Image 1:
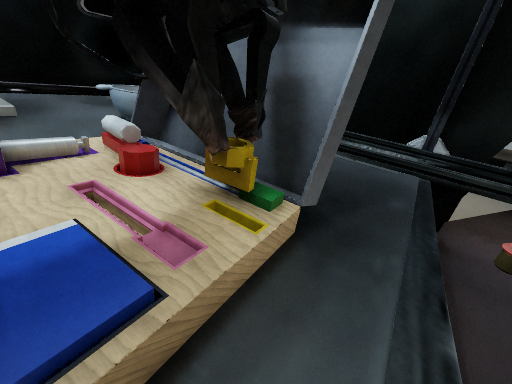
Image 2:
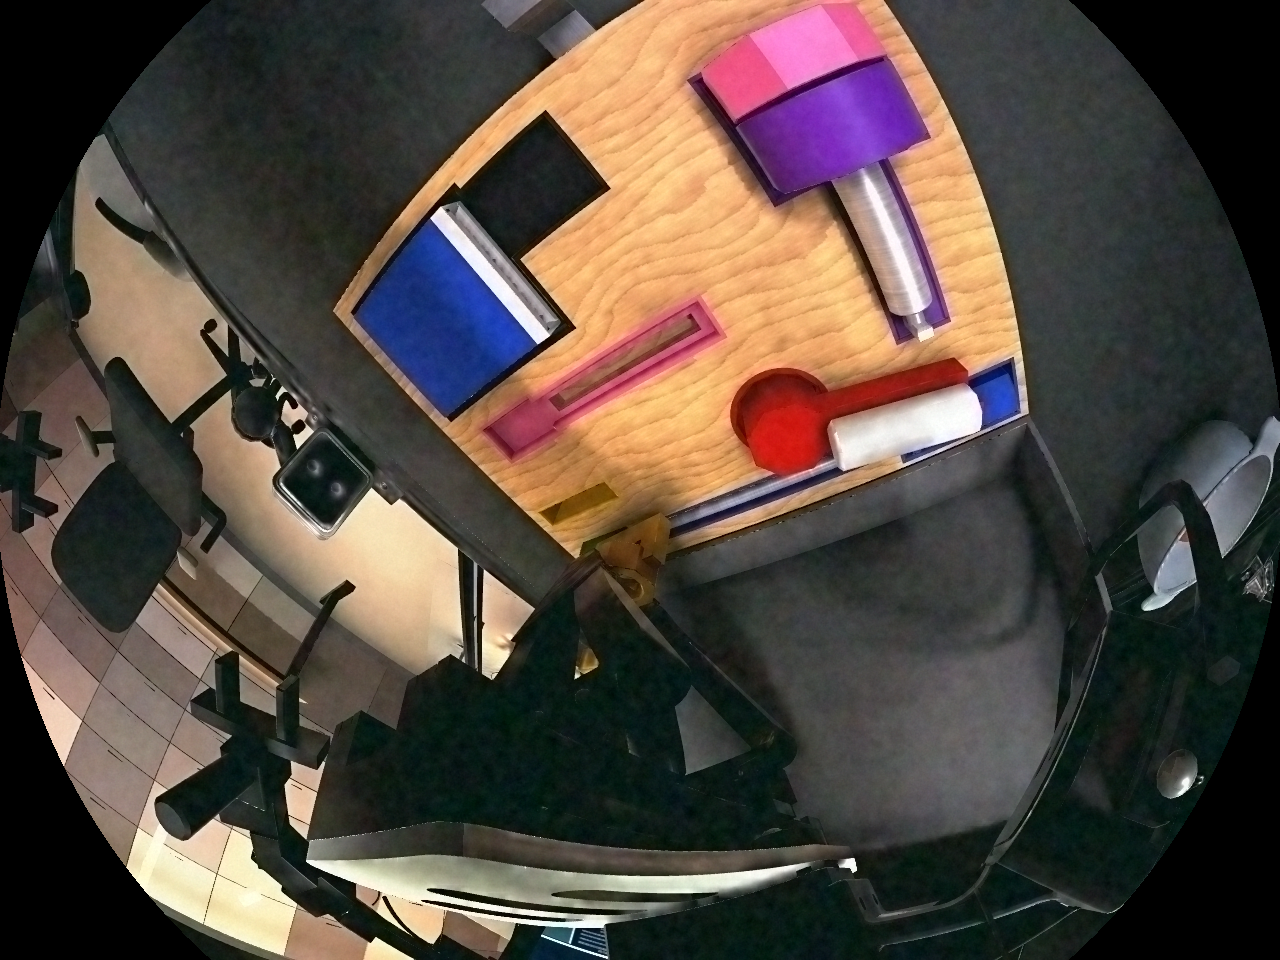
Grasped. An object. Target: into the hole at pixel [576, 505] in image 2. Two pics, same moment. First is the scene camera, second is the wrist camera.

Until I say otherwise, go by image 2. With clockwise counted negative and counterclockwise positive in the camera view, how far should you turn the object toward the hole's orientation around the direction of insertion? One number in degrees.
-6°
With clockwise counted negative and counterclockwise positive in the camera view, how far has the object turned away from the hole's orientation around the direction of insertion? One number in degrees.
+6°
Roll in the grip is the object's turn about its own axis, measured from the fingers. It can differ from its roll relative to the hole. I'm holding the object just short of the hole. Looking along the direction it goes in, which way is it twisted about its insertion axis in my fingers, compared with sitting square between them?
Counterclockwise
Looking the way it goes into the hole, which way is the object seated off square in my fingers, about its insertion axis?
Counterclockwise
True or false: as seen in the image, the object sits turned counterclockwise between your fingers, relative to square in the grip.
True
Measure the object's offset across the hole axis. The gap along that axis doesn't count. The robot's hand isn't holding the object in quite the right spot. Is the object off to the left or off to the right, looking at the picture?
It's off to the right.
